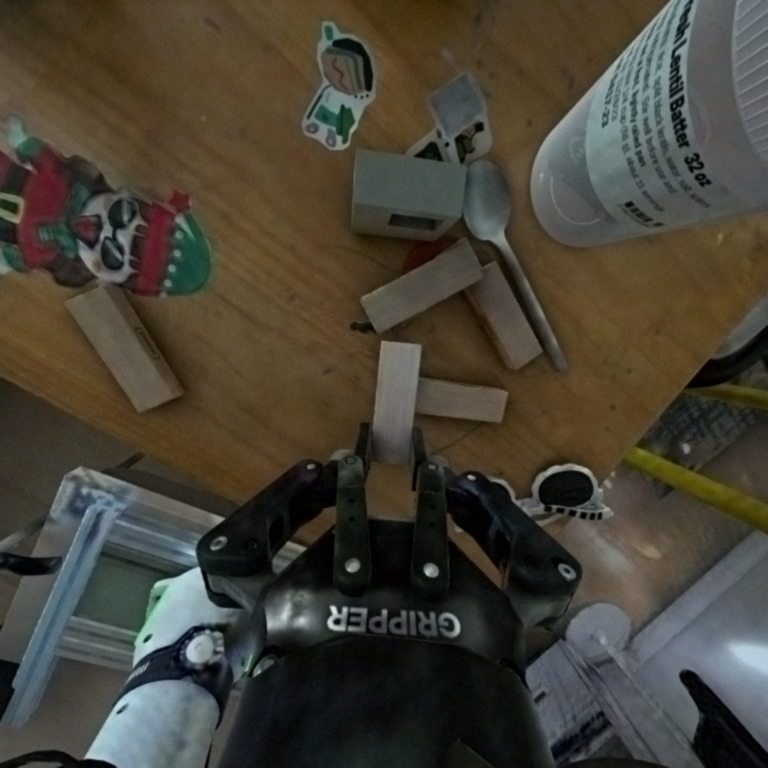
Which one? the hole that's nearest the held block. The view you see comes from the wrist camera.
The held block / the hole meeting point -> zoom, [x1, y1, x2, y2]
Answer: [270, 70, 660, 460]
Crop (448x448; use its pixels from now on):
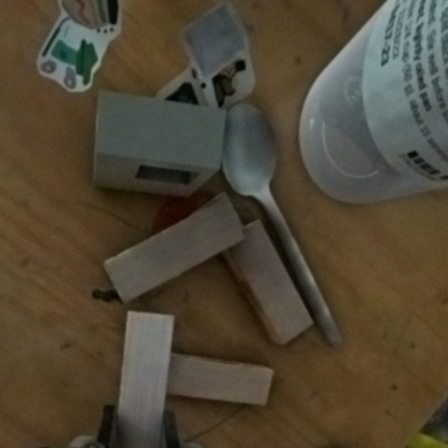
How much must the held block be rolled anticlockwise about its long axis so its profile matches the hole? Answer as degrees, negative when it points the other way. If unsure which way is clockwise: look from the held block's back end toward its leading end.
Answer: -9
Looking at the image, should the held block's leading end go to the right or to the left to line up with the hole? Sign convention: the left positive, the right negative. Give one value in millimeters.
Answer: -2.0
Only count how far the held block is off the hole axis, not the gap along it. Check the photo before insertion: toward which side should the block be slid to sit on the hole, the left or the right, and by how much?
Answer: The right, 2.0 mm
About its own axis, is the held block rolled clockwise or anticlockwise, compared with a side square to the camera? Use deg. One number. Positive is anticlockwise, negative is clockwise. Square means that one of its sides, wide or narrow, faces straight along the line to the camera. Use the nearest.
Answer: -3
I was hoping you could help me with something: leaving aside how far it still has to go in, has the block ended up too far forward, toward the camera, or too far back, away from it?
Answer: forward
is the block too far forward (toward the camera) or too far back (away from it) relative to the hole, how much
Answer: too far forward, 2.8 mm
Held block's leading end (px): (150, 313)
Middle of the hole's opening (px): (166, 175)
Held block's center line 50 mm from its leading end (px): (141, 403)
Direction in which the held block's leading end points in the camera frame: [0.10, -0.99, -0.12]
